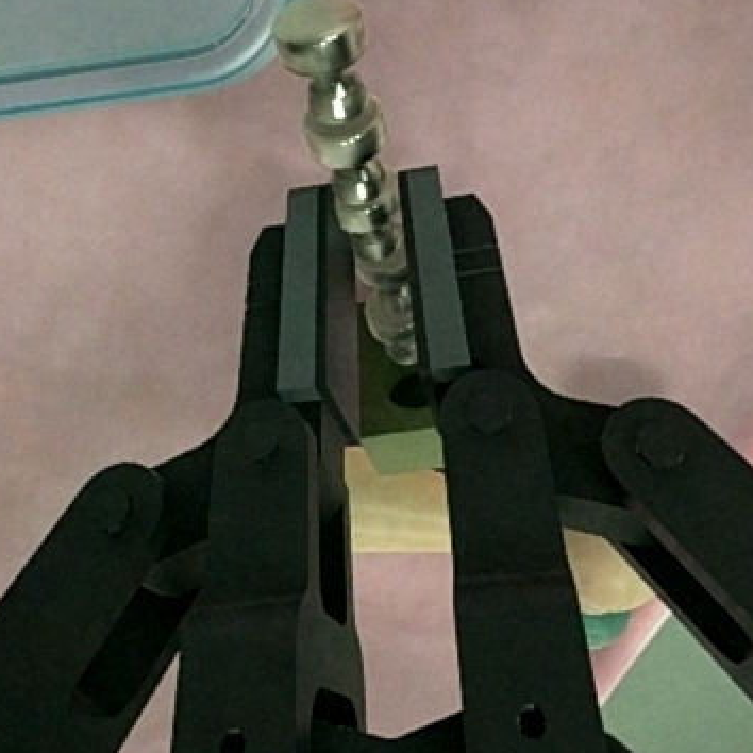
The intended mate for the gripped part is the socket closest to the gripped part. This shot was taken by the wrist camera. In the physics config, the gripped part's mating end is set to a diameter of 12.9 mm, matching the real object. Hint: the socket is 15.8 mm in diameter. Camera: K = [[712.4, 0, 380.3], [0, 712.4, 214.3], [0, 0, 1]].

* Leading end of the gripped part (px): [409, 349]
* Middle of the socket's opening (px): [413, 373]
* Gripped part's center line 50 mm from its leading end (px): [362, 183]
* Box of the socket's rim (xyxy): [377, 339, 449, 408]
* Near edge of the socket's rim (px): [421, 408]
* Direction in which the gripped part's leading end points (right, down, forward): [0.19, 0.68, 0.70]
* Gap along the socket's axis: 0.52 cm
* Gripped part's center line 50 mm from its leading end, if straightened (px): [384, 236]
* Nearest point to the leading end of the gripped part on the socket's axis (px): [411, 365]

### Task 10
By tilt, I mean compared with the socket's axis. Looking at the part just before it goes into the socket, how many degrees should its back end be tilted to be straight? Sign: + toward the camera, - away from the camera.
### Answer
+13.5°

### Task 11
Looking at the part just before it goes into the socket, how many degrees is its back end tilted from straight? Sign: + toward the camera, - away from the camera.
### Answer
-13.5°

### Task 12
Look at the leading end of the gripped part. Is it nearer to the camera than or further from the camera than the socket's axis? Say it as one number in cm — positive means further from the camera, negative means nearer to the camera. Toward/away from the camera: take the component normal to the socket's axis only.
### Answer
0.36

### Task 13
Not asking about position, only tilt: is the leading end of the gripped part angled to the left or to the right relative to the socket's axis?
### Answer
Right
